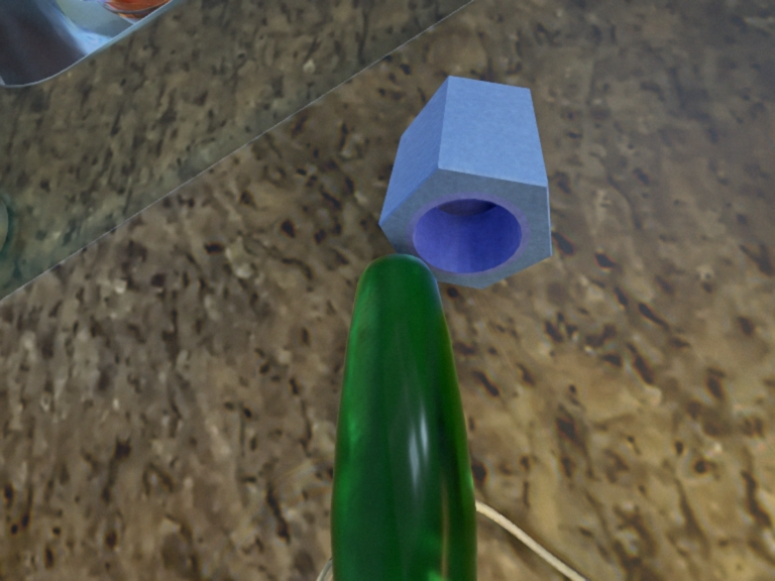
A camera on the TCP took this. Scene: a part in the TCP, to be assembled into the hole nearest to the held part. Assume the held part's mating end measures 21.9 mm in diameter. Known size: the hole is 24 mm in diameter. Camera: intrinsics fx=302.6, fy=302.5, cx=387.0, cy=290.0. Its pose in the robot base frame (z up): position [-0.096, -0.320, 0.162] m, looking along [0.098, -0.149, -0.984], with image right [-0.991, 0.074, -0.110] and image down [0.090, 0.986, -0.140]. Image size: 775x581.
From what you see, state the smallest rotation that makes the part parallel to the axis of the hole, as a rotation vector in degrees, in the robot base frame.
[1, 4, -9]

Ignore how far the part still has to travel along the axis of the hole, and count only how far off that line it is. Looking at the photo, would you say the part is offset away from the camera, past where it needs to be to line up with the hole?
Yes

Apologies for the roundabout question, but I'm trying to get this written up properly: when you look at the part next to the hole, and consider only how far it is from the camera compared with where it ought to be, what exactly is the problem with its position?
It's too far from the camera

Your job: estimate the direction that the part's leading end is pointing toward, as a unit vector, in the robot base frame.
[-0.02, -0.91, -0.42]

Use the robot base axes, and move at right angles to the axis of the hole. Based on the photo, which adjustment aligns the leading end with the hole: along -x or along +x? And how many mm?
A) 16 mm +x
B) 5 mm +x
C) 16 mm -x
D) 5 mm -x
C

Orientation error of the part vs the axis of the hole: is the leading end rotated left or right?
left

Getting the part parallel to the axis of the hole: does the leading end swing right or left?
right

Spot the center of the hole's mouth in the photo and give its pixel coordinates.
(464, 241)

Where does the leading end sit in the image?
(396, 269)

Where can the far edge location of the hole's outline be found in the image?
(456, 272)

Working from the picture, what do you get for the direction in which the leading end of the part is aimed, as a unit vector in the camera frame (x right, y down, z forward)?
[-0.01, -0.84, 0.55]

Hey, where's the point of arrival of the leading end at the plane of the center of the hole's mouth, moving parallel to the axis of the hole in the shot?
(399, 254)
